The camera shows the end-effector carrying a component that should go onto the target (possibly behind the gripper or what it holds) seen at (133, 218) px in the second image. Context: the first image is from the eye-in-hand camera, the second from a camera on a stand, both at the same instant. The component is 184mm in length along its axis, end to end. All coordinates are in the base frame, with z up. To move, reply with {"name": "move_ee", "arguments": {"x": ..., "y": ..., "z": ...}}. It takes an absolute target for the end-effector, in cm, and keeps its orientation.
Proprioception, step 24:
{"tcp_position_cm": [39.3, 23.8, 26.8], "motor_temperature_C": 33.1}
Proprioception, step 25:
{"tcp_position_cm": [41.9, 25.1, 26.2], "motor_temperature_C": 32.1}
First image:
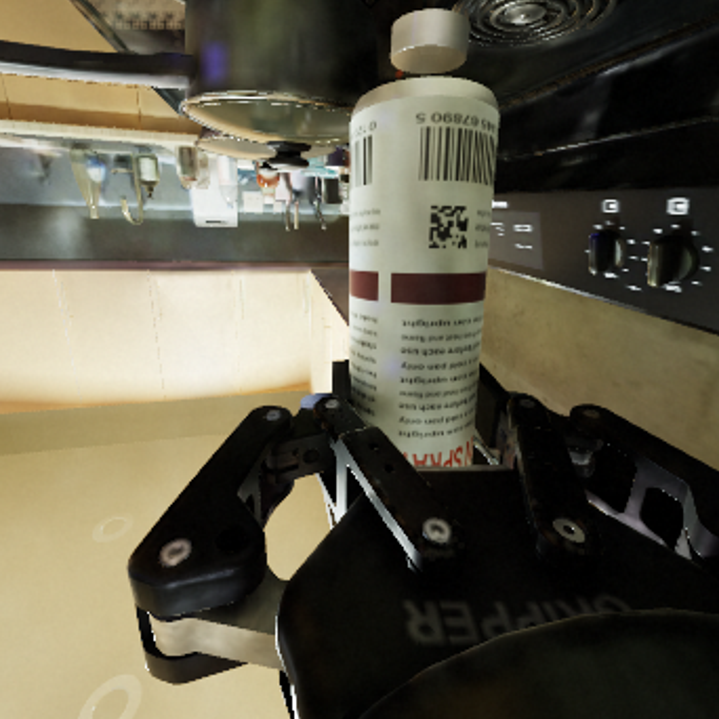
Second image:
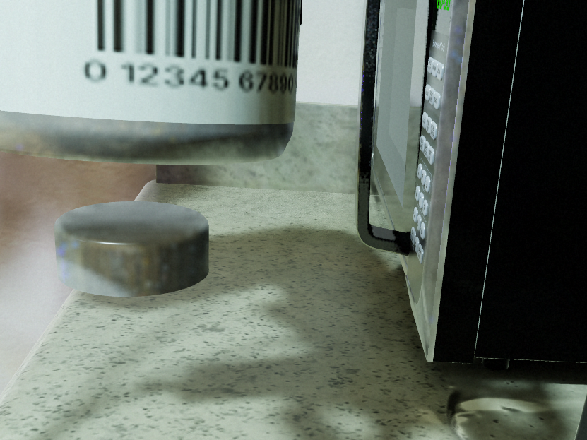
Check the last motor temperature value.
32.1 C
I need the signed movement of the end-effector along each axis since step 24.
[2.6, 1.3, -0.6]
